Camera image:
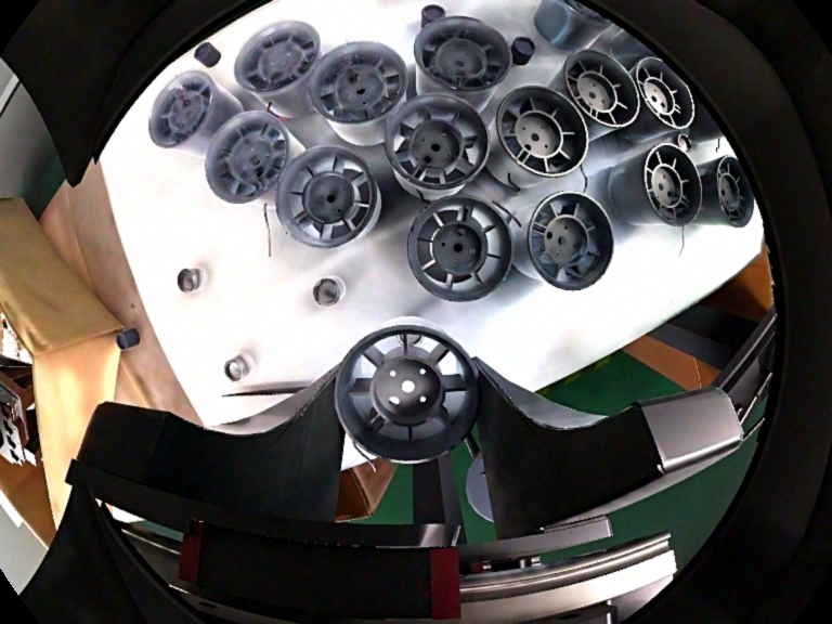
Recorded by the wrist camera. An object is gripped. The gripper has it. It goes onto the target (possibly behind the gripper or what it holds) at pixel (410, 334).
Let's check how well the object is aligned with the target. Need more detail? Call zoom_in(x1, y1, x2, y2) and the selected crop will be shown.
zoom_in(320, 310, 480, 470)
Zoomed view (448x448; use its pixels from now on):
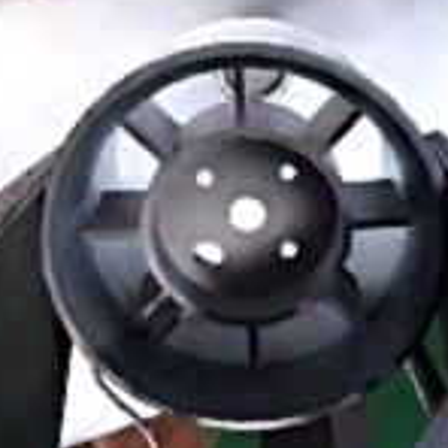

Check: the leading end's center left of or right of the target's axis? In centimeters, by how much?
Left, 0.05 cm

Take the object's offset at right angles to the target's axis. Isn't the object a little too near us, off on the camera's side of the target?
No

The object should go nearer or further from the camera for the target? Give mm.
Nearer, 5.7 mm.

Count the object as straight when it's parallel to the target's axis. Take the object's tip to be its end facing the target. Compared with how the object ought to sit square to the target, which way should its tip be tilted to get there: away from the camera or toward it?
Toward it

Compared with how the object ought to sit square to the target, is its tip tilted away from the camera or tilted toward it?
Away from the camera

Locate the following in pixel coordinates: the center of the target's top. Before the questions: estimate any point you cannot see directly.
(253, 69)

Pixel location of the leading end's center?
(249, 157)

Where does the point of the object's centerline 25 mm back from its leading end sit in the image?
(247, 197)

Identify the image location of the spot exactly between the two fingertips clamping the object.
(246, 131)

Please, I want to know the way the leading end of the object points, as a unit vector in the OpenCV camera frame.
[-0.01, -0.09, 1.00]

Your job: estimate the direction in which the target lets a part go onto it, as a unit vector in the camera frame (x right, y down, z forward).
[-0.01, -0.20, 0.98]

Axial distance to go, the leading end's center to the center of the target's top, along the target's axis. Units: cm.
Unclear from this far: roughly 2.60 to 4.80 cm. A closer look would help.

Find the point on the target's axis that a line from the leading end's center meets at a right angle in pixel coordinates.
(252, 128)

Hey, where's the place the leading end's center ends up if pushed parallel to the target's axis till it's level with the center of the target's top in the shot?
(250, 93)

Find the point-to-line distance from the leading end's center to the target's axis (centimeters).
0.58 cm
